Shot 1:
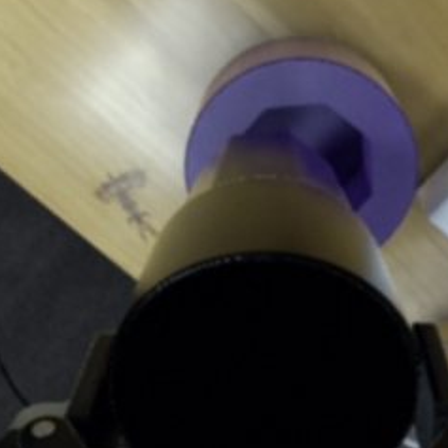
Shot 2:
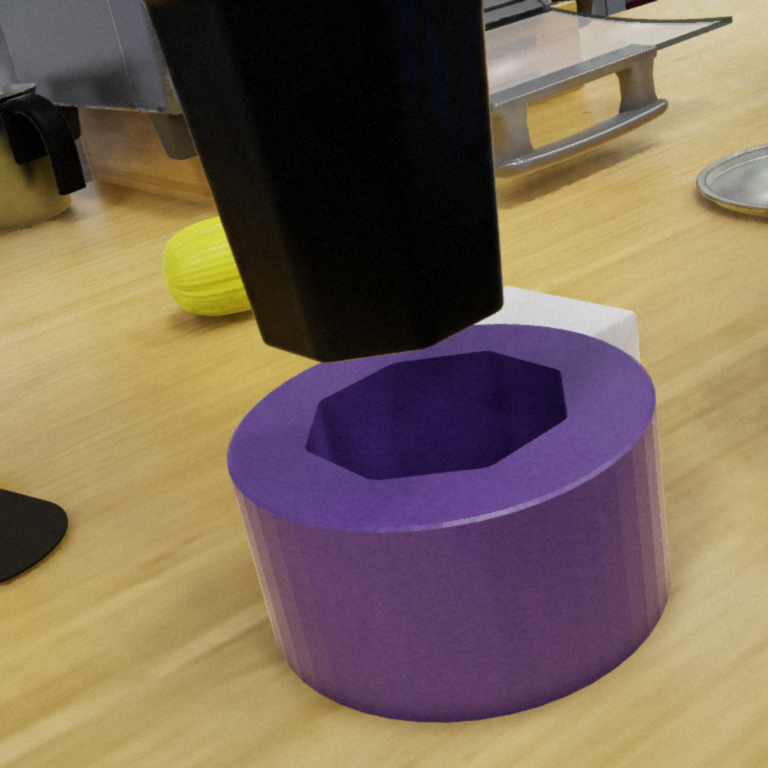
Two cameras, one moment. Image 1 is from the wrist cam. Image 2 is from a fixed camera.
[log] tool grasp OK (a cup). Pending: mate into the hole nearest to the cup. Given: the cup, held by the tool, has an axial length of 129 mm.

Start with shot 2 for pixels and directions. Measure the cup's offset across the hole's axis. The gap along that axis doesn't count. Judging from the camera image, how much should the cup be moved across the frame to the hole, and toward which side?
6.9 mm toward the right
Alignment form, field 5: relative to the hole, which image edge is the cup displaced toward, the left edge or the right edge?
Left edge
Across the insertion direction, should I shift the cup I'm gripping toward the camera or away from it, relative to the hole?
I should shift it away from the camera.
